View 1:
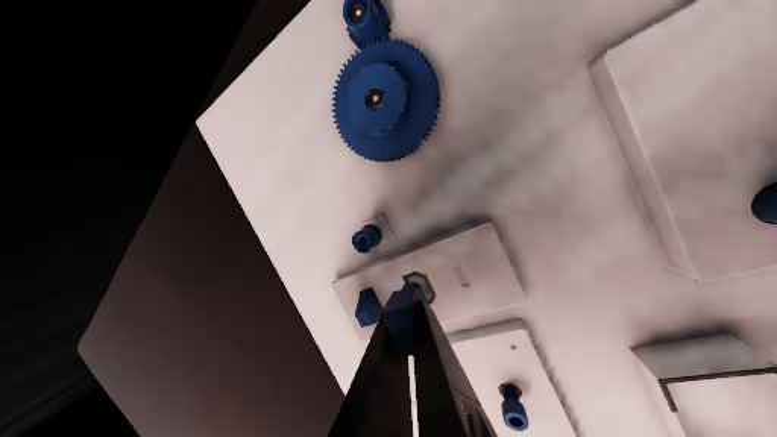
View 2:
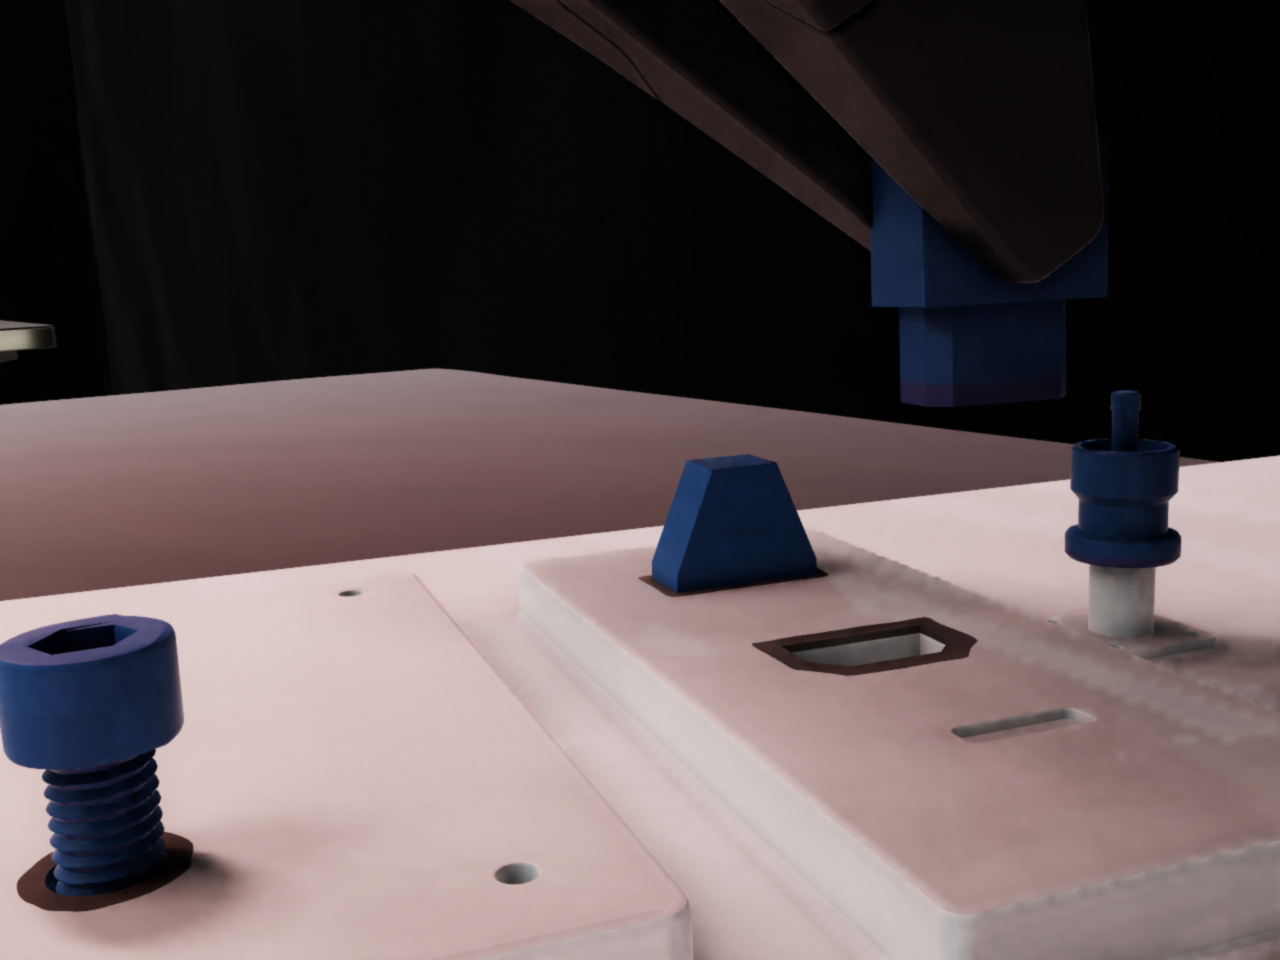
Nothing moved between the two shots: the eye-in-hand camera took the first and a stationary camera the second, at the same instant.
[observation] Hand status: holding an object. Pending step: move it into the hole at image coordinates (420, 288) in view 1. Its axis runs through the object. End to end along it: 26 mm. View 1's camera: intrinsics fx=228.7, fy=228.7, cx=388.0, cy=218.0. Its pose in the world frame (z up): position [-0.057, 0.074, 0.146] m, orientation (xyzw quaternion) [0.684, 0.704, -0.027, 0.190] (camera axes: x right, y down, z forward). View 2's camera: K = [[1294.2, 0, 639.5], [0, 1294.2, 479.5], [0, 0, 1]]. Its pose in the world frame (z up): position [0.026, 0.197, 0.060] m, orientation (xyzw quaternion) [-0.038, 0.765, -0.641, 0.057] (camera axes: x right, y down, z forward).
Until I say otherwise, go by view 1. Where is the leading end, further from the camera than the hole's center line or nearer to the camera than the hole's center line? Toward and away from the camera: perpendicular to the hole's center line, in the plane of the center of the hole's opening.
nearer
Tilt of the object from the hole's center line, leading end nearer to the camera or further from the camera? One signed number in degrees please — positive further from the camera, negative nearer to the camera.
-1
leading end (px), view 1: (417, 296)
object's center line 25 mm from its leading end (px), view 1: (404, 330)
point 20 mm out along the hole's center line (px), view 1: (414, 307)
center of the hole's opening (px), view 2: (873, 646)
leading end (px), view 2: (987, 399)
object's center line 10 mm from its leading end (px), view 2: (987, 304)
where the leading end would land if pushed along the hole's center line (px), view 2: (985, 656)
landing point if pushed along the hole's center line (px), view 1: (426, 272)
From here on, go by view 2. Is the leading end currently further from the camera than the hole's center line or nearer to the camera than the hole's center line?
nearer
